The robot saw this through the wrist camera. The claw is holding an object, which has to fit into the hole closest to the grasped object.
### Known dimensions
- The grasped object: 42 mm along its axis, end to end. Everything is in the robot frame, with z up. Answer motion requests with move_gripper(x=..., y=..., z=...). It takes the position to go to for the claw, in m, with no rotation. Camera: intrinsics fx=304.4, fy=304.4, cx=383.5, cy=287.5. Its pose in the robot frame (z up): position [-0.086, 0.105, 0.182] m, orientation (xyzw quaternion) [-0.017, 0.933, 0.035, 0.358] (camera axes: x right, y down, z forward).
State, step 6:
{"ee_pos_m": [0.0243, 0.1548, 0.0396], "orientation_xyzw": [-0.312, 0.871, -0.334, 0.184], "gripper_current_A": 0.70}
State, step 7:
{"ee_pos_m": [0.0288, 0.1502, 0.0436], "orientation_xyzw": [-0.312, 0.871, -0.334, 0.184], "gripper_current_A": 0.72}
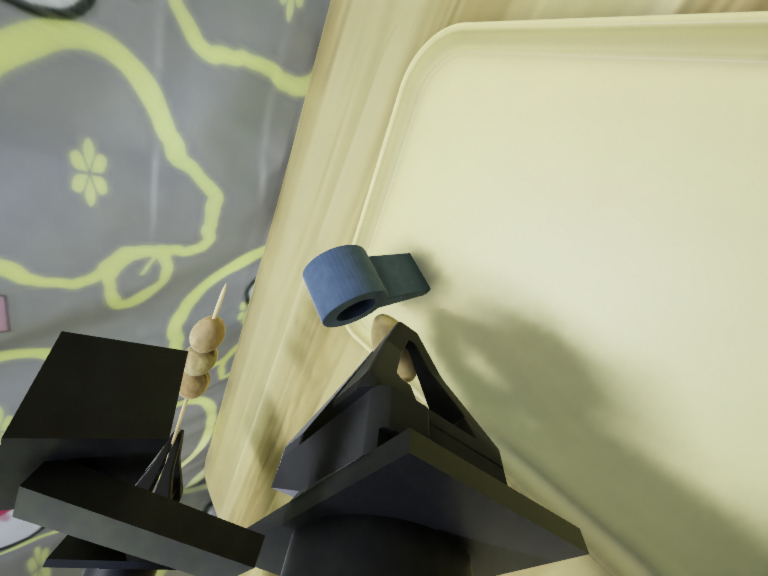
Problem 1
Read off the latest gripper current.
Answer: 0.72 A
